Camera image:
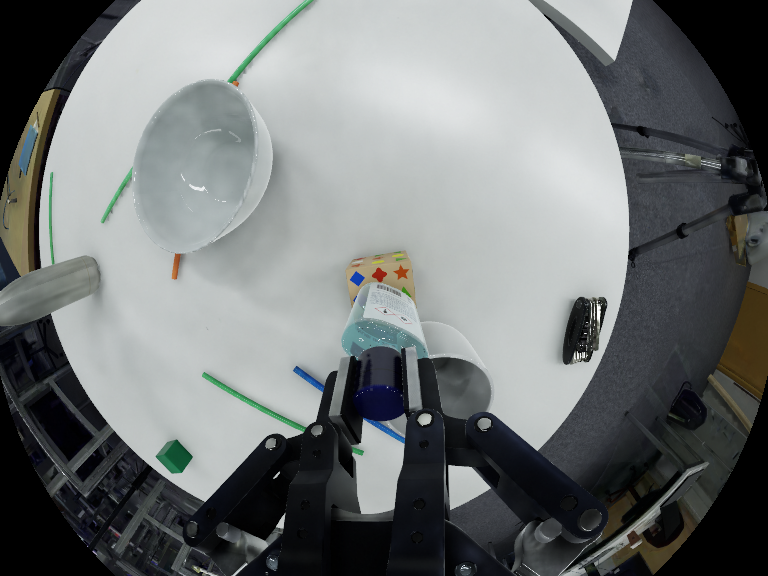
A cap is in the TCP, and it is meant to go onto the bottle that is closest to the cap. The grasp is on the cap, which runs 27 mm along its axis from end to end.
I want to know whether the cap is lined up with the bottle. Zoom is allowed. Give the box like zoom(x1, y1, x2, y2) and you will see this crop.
zoom(330, 300, 450, 420)
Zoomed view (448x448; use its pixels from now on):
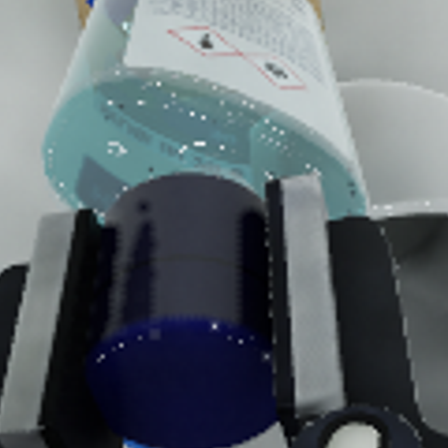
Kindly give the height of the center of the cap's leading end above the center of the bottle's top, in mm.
6 mm
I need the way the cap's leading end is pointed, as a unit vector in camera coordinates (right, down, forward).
[0.01, -0.44, 0.90]
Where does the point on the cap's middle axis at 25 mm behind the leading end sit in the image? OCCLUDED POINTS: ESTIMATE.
(187, 385)
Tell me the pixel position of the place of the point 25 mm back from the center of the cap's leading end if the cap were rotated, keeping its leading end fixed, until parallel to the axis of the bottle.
(184, 354)
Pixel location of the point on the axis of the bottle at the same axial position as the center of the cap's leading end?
(206, 238)
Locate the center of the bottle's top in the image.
(207, 214)
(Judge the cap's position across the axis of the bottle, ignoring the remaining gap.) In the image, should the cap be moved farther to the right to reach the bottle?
Yes
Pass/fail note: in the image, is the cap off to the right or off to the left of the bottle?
Off to the left
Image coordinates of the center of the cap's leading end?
(190, 240)
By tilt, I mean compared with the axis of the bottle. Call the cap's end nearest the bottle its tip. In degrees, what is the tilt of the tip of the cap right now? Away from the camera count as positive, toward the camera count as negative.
-11°
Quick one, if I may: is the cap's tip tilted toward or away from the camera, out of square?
Toward
